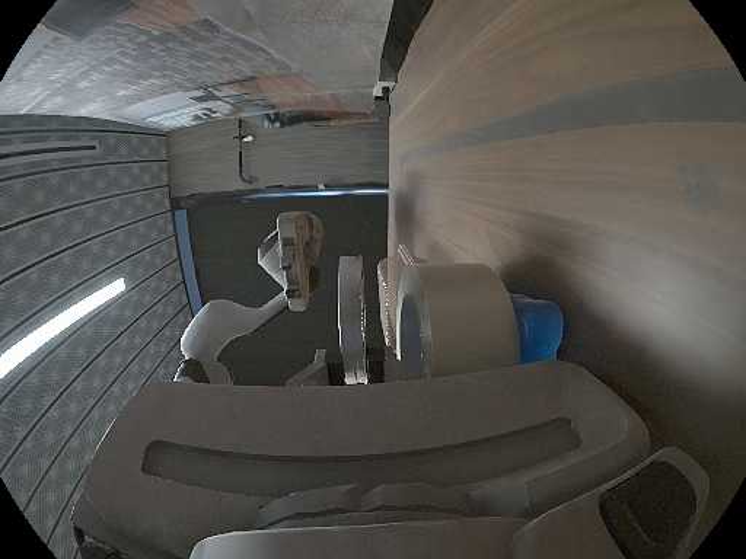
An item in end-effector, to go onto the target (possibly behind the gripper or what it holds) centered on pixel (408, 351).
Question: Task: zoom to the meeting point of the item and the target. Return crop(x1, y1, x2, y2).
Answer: crop(150, 99, 610, 559)
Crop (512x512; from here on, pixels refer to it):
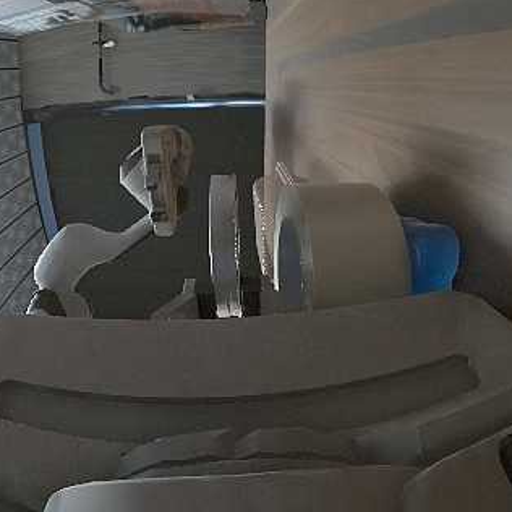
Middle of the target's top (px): (287, 280)
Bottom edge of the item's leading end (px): (241, 317)
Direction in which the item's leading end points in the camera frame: [1.00, -0.04, 0.07]
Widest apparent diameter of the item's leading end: 146 px
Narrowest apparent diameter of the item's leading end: 6 px
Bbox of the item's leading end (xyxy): [233, 172, 243, 318]
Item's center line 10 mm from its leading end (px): (220, 246)
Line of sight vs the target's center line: 80°
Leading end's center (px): (237, 245)
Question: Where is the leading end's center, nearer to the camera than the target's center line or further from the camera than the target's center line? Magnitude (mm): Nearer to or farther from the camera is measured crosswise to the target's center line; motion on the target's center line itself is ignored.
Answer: Unclear from this view: probably between 14.0 mm nearer and 8.0 mm further. I'd look again from closer, or from another side.
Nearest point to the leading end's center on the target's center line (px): (239, 282)
